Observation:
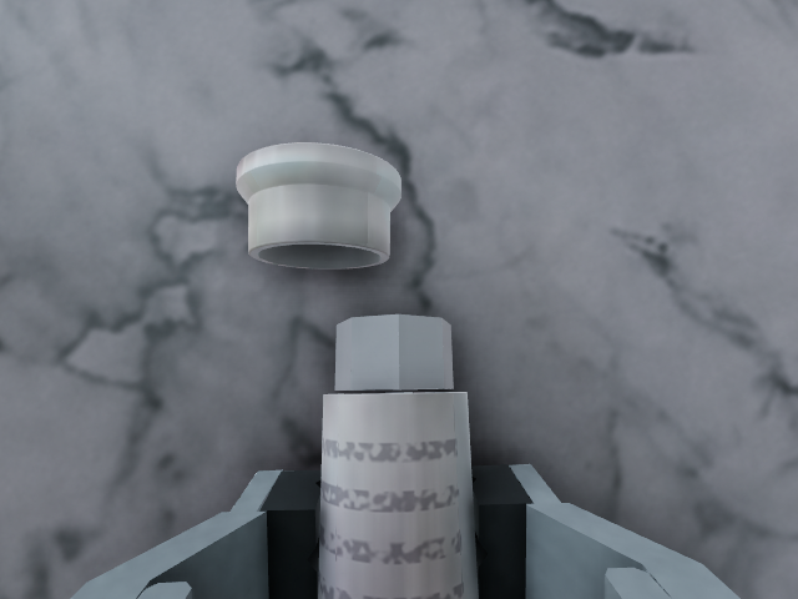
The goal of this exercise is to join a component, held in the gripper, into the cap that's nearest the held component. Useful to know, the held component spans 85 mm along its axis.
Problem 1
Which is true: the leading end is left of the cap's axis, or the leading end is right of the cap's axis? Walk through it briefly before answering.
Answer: Leading end at (394, 324), cap at (321, 258)
Gap along the axis ≈ 14.1 mm
Pushed straight in, it lands at (393, 258)
Its miss has a component of 72.5 px right
Scale that way ≈ 4.74 px/mm
Offset = 72.5 / 4.74 = 15.3 mm
Final answer: right
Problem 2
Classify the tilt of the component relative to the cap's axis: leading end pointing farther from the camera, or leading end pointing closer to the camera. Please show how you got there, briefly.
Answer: If it were straight, the component would be seen about 88° from end-on
It's seen about 81° from end-on
Its rear end leans 88 - 81 = 7° closer to the camera, so its leading end points farther from the camera
Final answer: farther
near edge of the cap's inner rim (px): (314, 244)
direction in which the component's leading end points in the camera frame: [-0.02, -0.97, 0.23]
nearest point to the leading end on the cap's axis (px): (320, 324)
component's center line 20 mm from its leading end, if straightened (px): (394, 422)
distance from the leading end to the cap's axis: 15.3 mm
